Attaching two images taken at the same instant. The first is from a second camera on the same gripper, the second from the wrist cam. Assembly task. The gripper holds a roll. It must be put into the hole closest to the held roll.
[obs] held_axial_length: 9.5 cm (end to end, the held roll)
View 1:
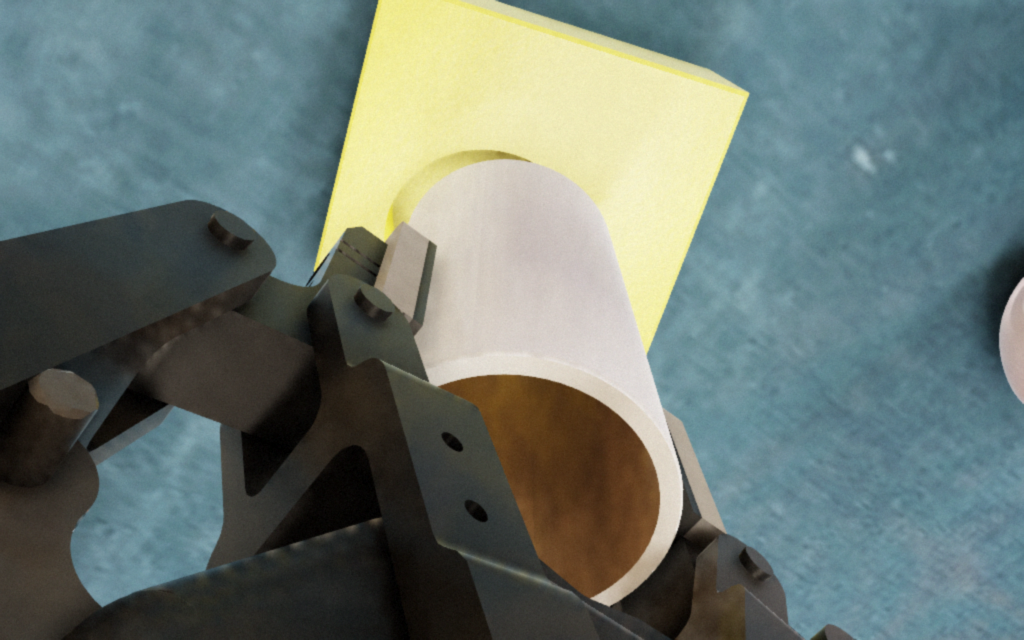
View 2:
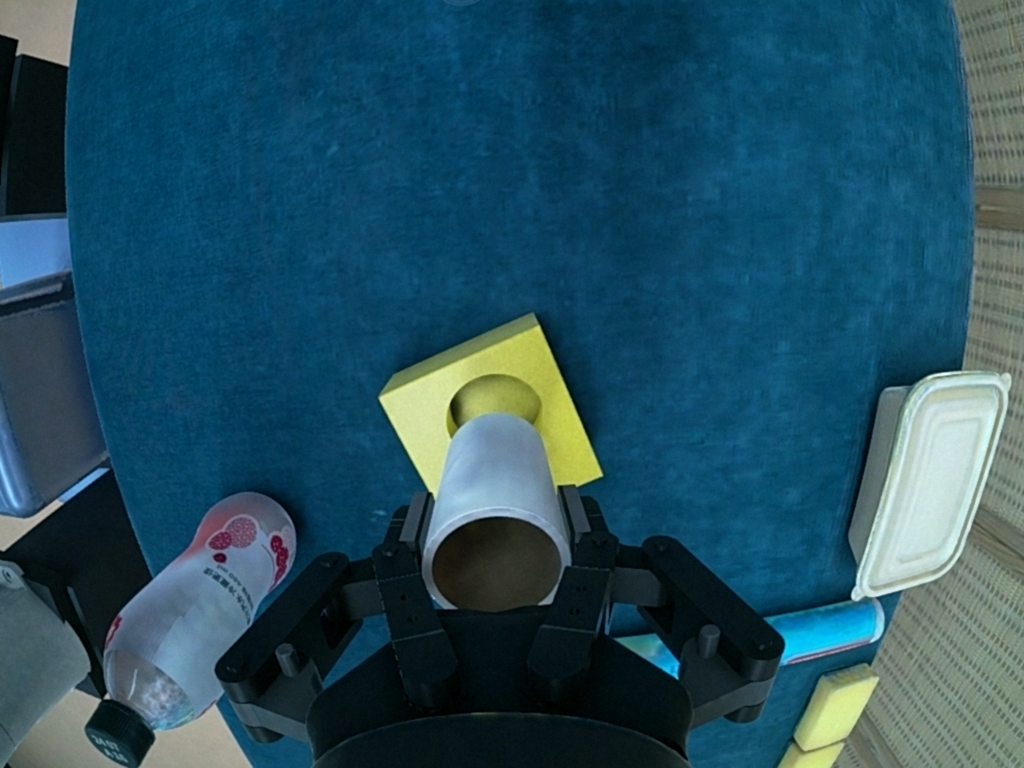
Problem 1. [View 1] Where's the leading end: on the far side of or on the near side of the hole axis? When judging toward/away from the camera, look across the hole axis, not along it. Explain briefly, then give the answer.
View 1: leading end at (508, 256), hole at (485, 245)
View 2: leading end at (496, 457), hole at (495, 419)
Let g be the gap along the axis, d the offset away from view 1's camera, and s the offset to the right in view 1
s ≈ 5.6 mm
In view 1 it looks 2.7 mm out along the axis: 0.31 g + 0.95 d - 0.04 s = 2.7
In view 2 it looks 18.4 mm out along the axis: 0.35 g - 0.68 d + 0.65 s = 18.4
Solving: g = 29.5 mm, d = -6.5 mm
So: near side

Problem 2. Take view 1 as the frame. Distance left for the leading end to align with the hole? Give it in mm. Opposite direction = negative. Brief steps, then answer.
Leading end at (508, 256), hole at (485, 245)
Gap along the axis ≈ 29.9 mm
Pushed straight in, it lands at (505, 219)
Its miss has a component of 21.5 px right
Scale that way ≈ 3.86 px/mm
Offset = 21.5 / 3.86 = 5.6 mm
So: 5.6

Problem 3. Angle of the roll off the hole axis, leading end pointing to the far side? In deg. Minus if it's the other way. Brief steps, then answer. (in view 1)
If it were straight, the roll would be seen about 19° from end-on
It's seen about 20° from end-on
Its rear end leans 20 - 19 = 1° to the far side, so its leading end points to the near side
So: -1

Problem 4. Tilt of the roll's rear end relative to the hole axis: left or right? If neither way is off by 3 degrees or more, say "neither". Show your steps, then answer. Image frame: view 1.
Leading end at (508, 256)
50 mm back along its center line: (508, 354)
If it were straight, that would be at (516, 345)
The difference has a component of 7.9 px left
At about 5.59 px/mm, that's 7.9 / 5.59 = 1.4 mm
Its rear end leans asin(1.4 / 50) = 2° that way, so its leading end points right
So: neither
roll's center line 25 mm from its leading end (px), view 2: (496, 479)
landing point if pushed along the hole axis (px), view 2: (496, 434)
